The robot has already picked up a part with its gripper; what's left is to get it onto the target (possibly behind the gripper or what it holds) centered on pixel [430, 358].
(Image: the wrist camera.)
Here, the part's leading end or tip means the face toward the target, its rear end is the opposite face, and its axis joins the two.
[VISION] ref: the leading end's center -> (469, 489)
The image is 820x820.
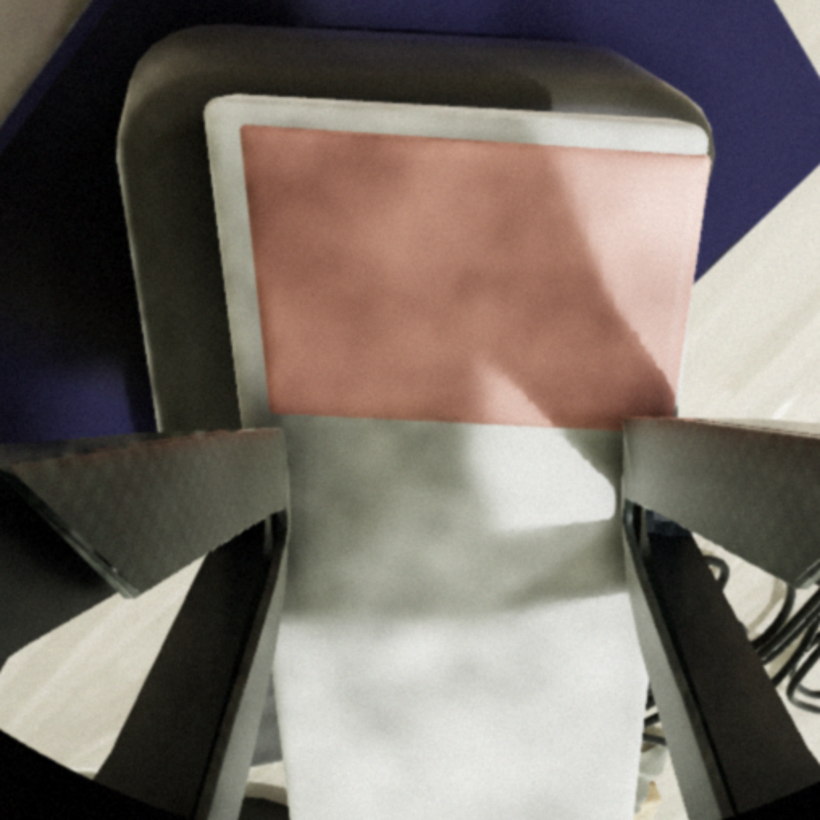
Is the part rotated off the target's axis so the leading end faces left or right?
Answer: Right

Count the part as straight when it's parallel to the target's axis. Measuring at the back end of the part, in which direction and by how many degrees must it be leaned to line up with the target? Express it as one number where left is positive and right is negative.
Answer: -9°

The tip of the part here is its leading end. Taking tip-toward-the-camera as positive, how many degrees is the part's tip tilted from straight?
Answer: -20 degrees

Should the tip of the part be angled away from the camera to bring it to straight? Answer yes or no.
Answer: no

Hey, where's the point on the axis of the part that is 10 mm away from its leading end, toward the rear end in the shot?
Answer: (471, 537)

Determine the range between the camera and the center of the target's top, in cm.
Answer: 11.7 cm

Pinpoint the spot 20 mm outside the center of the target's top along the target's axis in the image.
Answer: (463, 453)

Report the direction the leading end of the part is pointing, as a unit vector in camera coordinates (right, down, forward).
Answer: [0.02, -0.26, 0.97]

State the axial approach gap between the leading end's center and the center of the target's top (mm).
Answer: 26.1 mm

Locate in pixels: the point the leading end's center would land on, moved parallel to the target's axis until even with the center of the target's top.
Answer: (424, 359)

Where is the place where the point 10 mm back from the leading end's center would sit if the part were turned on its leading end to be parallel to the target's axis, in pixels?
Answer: (492, 556)
